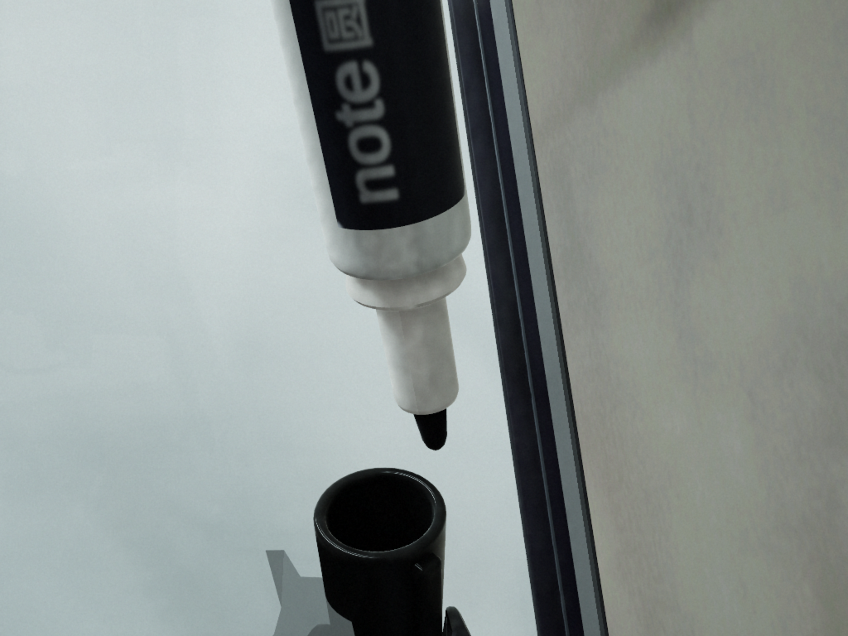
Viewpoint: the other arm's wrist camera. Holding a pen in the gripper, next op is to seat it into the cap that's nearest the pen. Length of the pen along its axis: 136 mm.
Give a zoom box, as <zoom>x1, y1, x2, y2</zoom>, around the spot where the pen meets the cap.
<zoom>160, 206, 590, 636</zoom>
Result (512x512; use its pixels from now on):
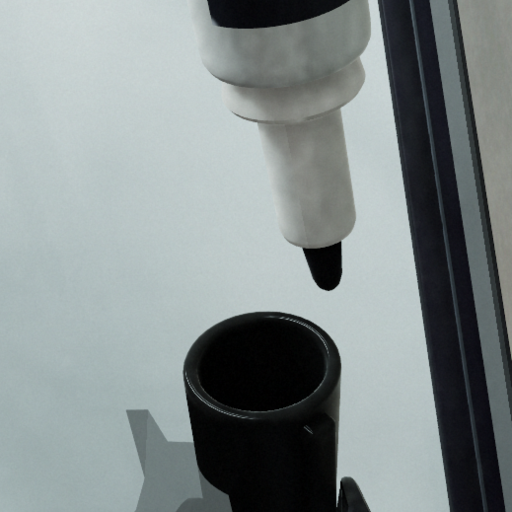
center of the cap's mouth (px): (262, 361)
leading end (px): (329, 288)
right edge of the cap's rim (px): (327, 359)
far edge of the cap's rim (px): (262, 318)
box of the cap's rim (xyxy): [196, 318, 326, 409]
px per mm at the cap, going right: 11.1
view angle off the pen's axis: 52°
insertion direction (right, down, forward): [0.01, 0.86, 0.52]
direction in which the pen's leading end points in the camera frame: [0.15, 0.85, 0.50]
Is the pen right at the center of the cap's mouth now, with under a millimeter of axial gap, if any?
yes
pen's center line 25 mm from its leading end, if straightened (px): (328, 61)
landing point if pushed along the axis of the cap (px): (329, 288)
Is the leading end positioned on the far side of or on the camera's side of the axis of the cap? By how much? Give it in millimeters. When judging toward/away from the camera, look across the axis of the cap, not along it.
far side, 10 mm
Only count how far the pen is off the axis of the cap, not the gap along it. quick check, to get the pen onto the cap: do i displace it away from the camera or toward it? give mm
toward the camera, 10 mm
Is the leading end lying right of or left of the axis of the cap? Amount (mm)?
right, 7 mm
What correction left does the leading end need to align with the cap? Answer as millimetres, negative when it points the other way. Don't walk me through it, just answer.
7
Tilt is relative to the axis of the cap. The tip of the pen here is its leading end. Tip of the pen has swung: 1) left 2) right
2
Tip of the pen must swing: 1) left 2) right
1
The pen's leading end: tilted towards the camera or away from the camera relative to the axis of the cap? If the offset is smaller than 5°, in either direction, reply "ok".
ok
